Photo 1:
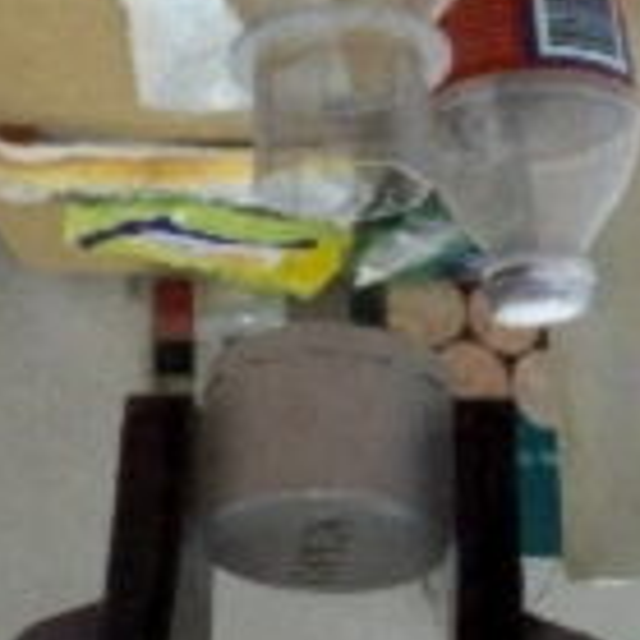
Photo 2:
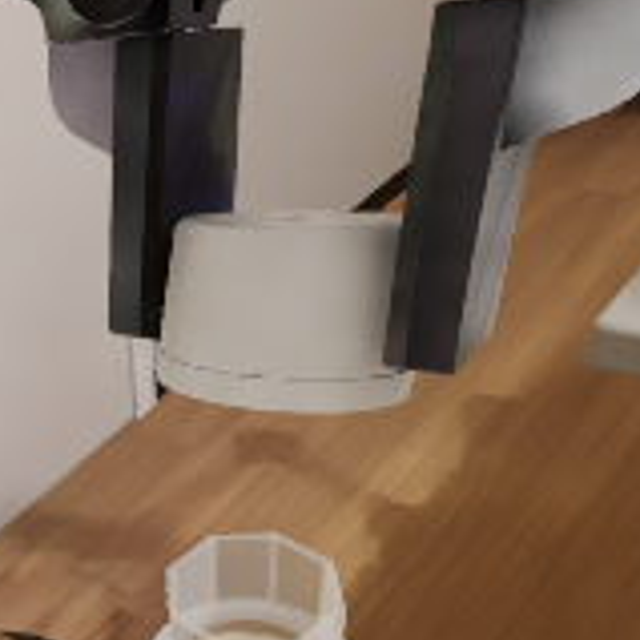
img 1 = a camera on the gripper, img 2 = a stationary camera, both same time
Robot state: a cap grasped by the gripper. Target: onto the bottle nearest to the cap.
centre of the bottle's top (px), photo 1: (343, 192)
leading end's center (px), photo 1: (331, 391)
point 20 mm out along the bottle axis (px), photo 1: (347, 333)
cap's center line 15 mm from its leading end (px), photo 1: (324, 504)
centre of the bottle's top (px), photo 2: (252, 588)
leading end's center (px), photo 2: (277, 383)
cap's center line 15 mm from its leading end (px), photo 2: (293, 267)
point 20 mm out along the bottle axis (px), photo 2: (254, 486)
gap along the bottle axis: 30 mm
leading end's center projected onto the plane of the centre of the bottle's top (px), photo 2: (270, 542)
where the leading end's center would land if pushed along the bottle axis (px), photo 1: (326, 165)
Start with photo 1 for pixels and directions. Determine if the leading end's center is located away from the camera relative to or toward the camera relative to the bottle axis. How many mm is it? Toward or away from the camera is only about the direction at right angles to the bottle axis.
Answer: 10 mm toward
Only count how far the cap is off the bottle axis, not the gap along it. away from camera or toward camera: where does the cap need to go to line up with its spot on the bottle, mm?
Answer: away from camera, 10 mm
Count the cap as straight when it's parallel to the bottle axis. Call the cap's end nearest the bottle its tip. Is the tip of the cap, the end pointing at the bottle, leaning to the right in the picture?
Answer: Yes
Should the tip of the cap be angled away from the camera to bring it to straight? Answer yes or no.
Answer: no
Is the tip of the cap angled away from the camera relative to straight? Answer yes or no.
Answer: yes
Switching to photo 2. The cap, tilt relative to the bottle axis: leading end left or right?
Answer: left
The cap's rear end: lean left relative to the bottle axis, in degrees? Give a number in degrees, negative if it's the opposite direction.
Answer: -5
